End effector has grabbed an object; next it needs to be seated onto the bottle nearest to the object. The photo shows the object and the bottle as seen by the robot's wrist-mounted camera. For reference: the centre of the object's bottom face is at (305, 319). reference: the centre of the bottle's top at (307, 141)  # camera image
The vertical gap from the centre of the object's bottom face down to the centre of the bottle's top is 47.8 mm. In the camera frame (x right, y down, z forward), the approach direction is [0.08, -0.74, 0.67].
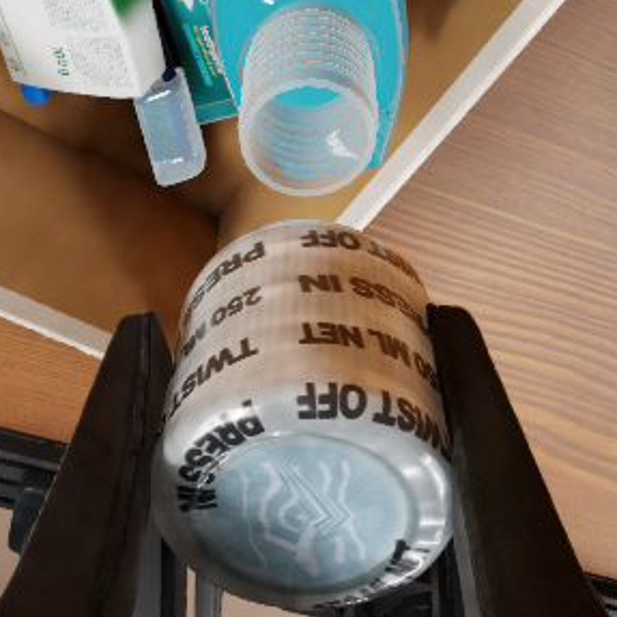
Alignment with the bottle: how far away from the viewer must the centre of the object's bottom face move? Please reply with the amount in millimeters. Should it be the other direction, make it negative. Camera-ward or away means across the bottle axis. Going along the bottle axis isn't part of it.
3

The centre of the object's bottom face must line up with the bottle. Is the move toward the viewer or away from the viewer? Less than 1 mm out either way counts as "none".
Away

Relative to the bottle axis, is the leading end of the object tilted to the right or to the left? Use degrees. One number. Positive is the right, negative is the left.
0.2

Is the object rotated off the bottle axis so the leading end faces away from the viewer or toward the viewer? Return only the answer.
Away
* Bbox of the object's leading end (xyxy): [190, 214, 424, 410]
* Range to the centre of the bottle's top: 15.5 cm
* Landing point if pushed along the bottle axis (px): (308, 124)
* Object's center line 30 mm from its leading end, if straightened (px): (302, 509)
